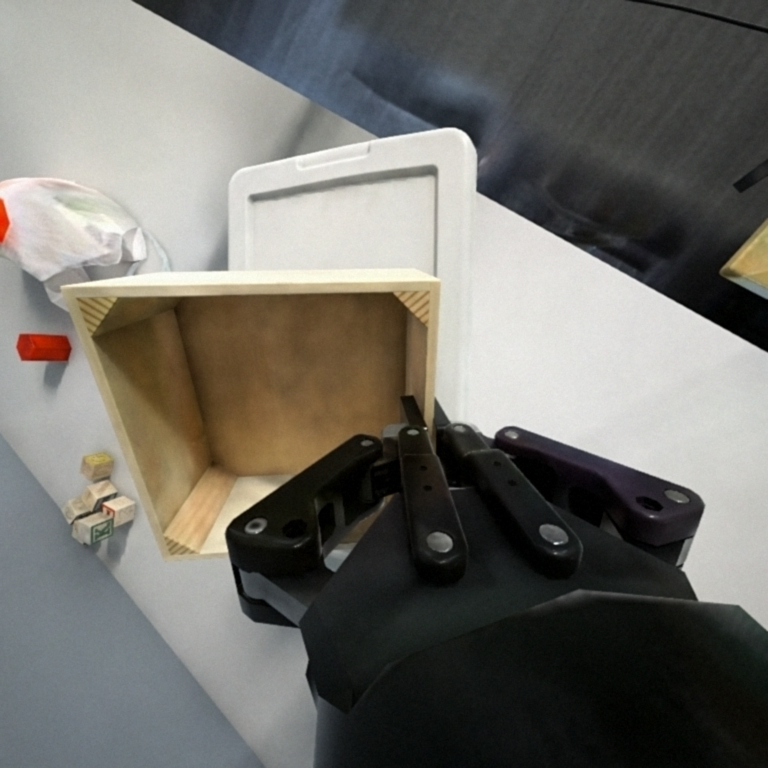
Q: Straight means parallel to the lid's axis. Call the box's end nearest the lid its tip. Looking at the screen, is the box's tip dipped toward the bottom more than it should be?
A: No
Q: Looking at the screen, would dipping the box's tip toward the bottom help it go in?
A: Yes
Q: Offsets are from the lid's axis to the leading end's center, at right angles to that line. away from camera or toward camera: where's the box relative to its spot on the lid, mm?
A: toward camera, 13 mm
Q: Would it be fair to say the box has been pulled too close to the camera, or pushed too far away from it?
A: pulled
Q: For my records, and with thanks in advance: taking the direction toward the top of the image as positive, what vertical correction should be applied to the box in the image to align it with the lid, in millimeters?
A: +4 mm
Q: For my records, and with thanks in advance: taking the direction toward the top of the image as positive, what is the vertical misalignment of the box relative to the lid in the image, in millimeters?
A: -4 mm
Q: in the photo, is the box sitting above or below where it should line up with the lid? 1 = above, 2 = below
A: 2
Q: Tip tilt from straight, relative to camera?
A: 21.5° away from the camera.
